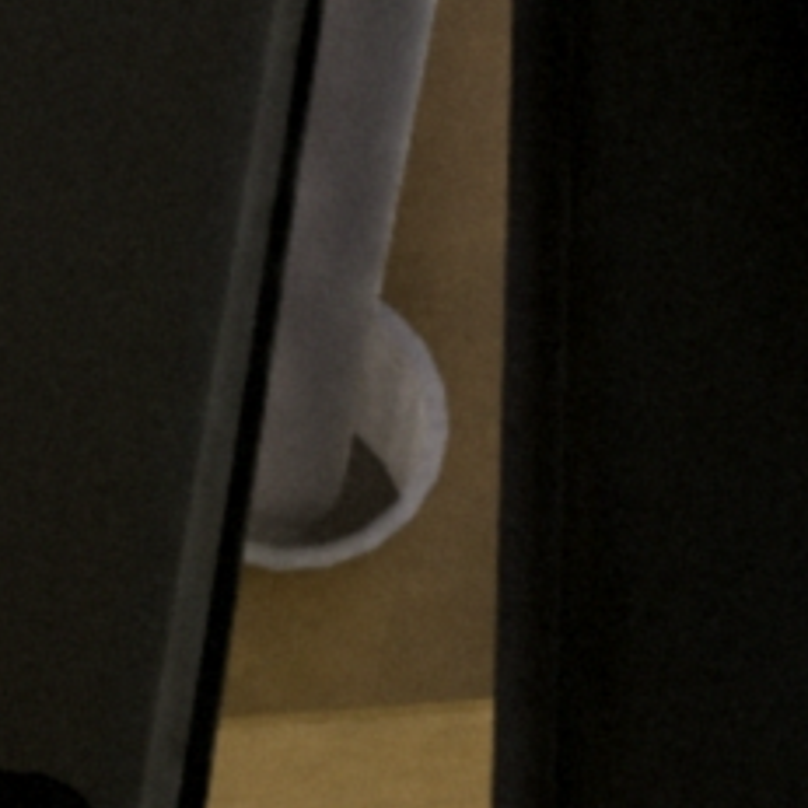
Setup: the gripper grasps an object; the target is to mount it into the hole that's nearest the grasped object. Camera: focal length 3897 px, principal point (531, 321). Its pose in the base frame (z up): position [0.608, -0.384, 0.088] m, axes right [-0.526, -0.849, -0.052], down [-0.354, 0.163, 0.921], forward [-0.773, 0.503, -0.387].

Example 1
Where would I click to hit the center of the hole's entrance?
(288, 418)
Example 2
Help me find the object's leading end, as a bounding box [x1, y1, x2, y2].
[219, 413, 344, 529]
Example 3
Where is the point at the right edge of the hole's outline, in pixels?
(427, 432)
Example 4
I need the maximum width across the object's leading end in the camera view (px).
125 px
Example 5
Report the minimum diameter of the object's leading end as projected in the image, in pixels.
115 px
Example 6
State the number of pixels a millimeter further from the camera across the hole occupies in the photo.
26.2
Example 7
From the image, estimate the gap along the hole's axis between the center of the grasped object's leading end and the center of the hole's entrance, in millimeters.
1 mm
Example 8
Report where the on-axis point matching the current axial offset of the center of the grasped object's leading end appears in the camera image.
(289, 409)
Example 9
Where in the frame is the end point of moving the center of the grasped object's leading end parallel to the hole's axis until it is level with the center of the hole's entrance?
(281, 479)
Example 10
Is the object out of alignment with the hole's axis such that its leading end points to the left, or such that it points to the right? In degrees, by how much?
Left, 1 deg
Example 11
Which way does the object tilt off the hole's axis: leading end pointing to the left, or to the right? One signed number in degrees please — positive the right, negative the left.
-1
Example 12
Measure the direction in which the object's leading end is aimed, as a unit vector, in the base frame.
[-0.78, 0.62, 0.02]
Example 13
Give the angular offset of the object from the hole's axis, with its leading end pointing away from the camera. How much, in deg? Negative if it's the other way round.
-1
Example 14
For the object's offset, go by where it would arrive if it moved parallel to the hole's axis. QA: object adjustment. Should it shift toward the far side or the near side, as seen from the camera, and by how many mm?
Far side, 2 mm
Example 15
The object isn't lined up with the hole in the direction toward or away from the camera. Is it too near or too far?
Too near
